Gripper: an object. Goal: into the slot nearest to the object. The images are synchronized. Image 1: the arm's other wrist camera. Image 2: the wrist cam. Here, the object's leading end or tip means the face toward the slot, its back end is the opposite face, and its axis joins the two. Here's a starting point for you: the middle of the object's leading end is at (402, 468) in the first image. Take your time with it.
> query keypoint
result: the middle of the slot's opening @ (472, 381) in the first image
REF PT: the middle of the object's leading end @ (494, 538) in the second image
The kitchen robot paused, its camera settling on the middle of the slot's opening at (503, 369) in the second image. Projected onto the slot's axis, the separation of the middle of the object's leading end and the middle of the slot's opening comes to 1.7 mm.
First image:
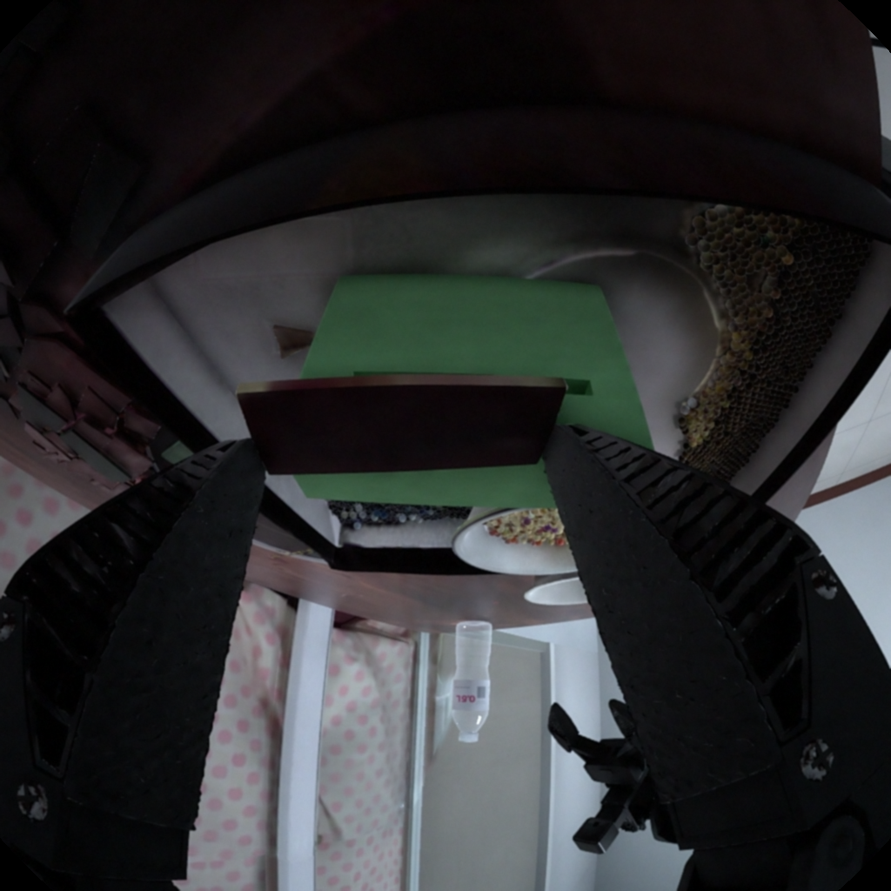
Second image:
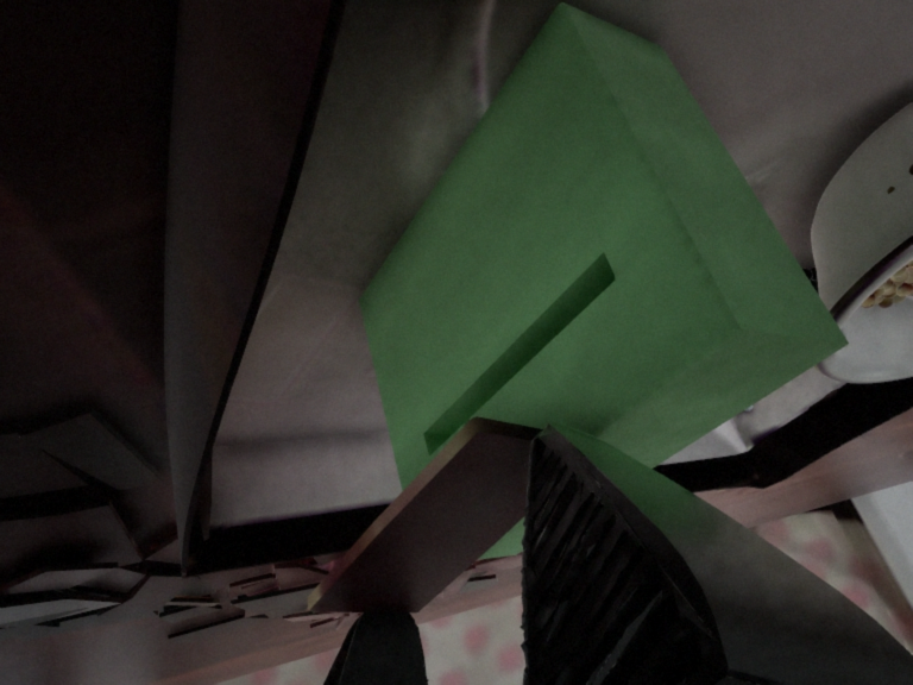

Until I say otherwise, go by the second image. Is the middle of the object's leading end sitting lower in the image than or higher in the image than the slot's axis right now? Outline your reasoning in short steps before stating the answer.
Leading end at (494, 538), slot at (503, 369)
Gap along the axis ≈ 1.7 mm
Pushed straight in, it lands at (502, 537)
Its miss has a component of 168.3 px toward the bottom of the picture
Scale that way ≈ 5.5 px/mm
Offset = 168.3 / 5.5 = 30.6 mm
Answer: Lower

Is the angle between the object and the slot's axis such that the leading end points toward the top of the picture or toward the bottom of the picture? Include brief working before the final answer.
Leading end at (494, 538)
20 mm back along its center line: (398, 530)
If it were straight, that would be at (397, 547)
The difference has a component of 17.7 px toward the top of the picture
At about 6.23 px/mm, that's 17.7 / 6.23 = 2.8 mm
Its back end leans asin(2.8 / 20) = 8° that way, so its leading end points toward the bottom of the picture
Answer: Down

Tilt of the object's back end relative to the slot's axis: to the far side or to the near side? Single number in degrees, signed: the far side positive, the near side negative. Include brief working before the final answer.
Leading end at (494, 538)
20 mm back along its center line: (398, 530)
If it were straight, that would be at (397, 547)
The difference has a component of 0.3 px to the far side
At about 2.98 px/mm, that's 0.3 / 2.98 = 0.1 mm
Its back end leans asin(0.1 / 20) = 0° that way
Answer: 0

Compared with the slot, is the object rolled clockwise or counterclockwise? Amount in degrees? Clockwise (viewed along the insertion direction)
Counterclockwise, 7°
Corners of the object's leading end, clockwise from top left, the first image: (270, 467), (533, 459), (535, 468), (269, 476)
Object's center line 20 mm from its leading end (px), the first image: (399, 397)
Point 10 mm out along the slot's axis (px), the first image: (474, 352)
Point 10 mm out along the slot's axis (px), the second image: (459, 366)
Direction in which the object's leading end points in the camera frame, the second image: [0.83, 0.21, 0.52]
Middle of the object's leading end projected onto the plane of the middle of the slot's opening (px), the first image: (402, 472)

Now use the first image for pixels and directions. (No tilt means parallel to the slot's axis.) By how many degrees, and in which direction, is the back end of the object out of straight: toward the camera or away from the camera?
7°, away from the camera

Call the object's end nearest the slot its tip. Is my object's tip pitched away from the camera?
No.
